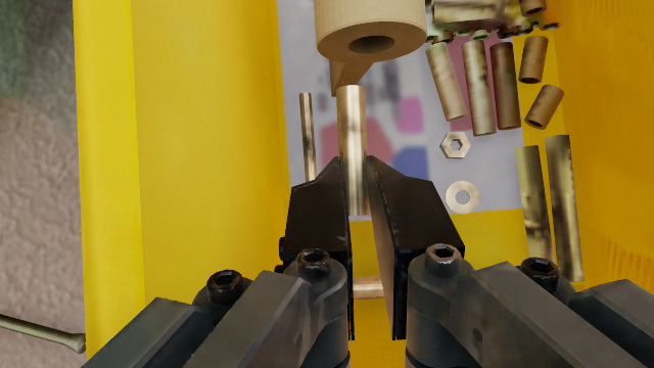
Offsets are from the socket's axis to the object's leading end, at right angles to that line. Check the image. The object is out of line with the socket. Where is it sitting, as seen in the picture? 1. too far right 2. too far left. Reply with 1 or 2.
2

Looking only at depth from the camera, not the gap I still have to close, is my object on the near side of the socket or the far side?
It's on the far side.
